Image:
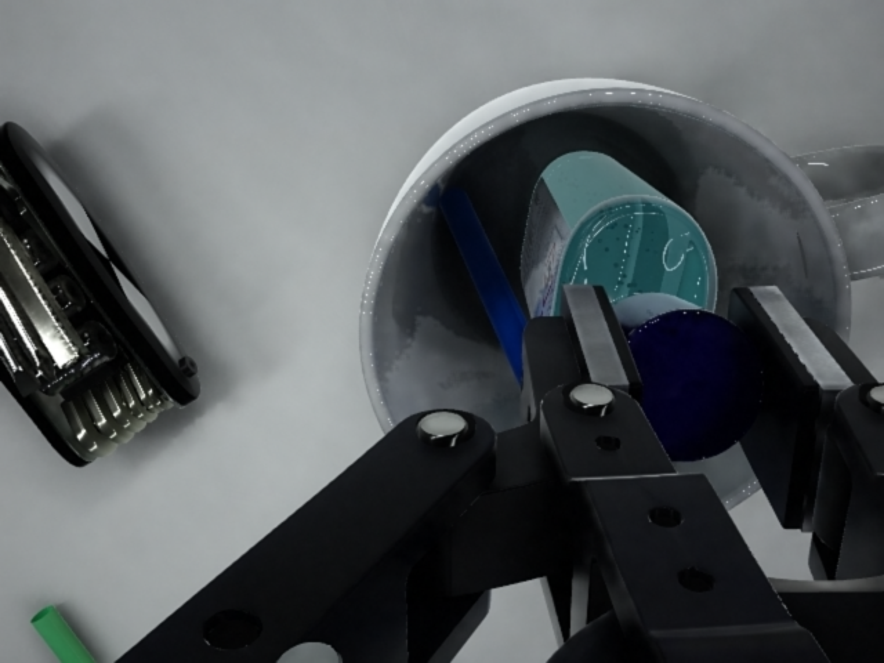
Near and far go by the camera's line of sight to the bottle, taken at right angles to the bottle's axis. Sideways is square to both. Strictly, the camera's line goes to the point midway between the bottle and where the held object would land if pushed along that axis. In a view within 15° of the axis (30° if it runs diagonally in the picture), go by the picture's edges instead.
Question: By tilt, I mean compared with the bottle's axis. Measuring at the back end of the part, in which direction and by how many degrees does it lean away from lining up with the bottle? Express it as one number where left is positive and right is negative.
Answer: -5°

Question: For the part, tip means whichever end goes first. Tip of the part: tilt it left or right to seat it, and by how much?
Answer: Right by 5°

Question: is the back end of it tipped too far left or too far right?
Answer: right

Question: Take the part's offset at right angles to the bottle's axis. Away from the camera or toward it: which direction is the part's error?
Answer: Toward the camera.

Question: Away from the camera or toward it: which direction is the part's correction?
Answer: Away from the camera.

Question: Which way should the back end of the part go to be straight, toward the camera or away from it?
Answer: Away from the camera, by 7°.

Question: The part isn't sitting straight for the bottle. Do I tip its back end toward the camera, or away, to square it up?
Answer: Away
